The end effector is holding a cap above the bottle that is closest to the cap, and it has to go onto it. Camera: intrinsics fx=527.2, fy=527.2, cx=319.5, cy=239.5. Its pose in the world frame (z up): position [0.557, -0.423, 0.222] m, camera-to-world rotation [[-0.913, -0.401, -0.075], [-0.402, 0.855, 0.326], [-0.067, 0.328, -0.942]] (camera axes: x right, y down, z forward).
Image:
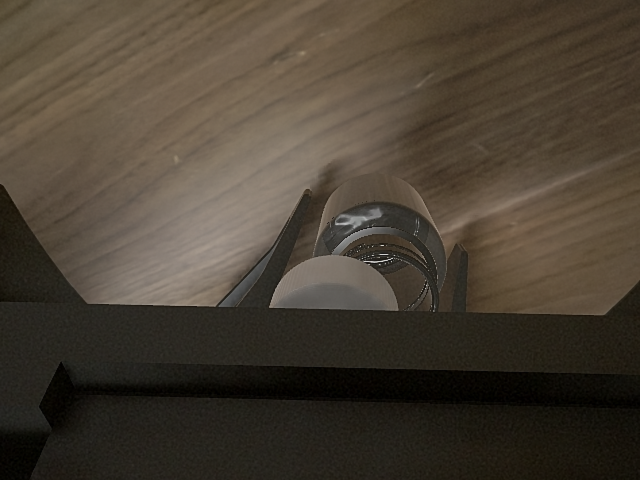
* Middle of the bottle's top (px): (382, 303)
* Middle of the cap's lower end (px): (334, 314)
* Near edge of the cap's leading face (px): (332, 254)
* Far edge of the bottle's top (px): (382, 353)
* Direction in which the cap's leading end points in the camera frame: [0.07, -0.34, 0.94]
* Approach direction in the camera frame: [0.07, -0.33, 0.94]
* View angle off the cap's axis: 28.0°
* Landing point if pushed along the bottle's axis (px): (334, 309)
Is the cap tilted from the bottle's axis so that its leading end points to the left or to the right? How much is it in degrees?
0.0°
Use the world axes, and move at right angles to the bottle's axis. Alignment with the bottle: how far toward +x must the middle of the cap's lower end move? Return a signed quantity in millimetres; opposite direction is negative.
-12
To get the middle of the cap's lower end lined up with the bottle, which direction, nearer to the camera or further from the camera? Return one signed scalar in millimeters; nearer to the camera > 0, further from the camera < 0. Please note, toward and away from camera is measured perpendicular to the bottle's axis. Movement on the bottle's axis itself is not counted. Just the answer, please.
+2
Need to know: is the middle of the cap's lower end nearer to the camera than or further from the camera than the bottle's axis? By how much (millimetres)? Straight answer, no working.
Further, 2 mm
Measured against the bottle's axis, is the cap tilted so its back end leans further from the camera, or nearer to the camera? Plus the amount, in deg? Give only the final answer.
Further, 0.7°
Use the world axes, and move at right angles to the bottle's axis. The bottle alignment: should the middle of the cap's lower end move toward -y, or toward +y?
-y
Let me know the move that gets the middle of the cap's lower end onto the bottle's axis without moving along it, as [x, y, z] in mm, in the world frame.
[-12.1, -7.7, 0.0]
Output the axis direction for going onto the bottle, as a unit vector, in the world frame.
[0.00, 0.00, -1.00]
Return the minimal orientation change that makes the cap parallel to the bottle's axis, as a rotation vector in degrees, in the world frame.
[1, 0, 0]
